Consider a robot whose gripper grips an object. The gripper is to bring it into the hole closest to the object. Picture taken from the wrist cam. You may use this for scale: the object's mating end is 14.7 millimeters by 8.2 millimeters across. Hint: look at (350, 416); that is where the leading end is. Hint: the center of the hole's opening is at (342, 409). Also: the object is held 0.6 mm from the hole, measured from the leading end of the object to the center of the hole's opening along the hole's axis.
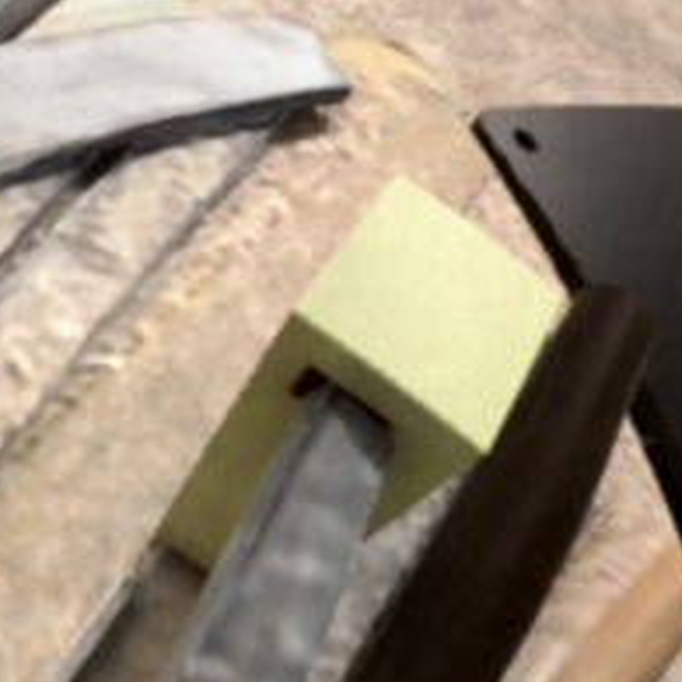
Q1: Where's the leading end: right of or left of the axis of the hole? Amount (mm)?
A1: right, 1.6 mm

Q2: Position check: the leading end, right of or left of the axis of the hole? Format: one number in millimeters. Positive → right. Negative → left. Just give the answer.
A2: 1.6

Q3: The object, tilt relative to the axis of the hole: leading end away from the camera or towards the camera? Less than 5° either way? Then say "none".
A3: none

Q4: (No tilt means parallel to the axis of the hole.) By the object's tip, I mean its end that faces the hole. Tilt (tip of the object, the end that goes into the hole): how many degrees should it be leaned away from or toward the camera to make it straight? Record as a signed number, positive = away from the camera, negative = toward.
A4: -3.0°

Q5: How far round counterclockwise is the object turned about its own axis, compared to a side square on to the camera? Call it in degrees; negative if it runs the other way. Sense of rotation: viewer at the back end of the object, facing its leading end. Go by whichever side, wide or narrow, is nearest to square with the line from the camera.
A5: -26.8

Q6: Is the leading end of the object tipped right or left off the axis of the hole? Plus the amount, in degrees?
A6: left, 7.2°

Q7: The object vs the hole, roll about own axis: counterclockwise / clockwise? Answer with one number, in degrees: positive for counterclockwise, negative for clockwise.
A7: -15.4

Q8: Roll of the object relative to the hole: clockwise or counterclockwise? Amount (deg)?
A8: clockwise, 15.4°

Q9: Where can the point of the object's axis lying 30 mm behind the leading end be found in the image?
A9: (278, 583)

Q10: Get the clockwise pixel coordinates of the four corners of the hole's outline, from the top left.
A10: (310, 364), (398, 428), (372, 452), (288, 392)

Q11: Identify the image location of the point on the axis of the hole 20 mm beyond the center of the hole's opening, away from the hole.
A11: (278, 508)

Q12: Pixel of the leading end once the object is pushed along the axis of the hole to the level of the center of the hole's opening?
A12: (352, 414)

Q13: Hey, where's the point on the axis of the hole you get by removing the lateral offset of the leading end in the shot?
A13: (340, 412)

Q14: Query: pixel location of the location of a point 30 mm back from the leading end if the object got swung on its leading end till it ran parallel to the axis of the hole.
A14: (250, 573)

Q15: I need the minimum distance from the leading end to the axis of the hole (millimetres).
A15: 1.6 mm

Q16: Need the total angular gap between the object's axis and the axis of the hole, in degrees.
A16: 7.7°
